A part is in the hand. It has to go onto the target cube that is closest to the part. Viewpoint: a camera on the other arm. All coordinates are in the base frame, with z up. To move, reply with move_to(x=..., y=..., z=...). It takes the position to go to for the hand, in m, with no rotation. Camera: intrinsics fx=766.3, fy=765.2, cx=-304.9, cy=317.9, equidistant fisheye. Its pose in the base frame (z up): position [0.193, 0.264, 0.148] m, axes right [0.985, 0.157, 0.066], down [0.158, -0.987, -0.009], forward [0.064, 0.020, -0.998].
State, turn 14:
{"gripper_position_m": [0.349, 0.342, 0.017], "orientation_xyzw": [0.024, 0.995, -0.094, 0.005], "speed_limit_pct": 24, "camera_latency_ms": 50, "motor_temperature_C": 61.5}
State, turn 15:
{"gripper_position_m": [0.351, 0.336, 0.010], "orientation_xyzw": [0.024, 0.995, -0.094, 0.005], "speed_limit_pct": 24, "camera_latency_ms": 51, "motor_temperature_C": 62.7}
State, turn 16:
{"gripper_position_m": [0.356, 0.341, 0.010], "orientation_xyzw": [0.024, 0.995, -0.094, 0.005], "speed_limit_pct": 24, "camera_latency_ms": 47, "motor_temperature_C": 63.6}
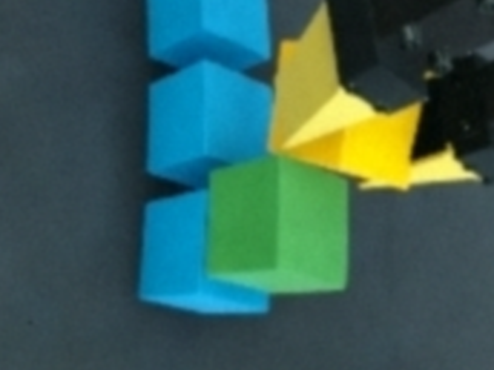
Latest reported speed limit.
24%

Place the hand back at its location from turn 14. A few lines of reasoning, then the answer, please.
Now at [0.356, 0.341, 0.010]
Move by [-0.007, 0.001, 0.007]
x: 0.356 - 0.007 = 0.349
y: 0.341 + 0.001 = 0.342
z: 0.010 + 0.007 = 0.017
Answer: move_to(x=0.349, y=0.342, z=0.017)

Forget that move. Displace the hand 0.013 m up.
move_to(x=0.356, y=0.341, z=0.023)
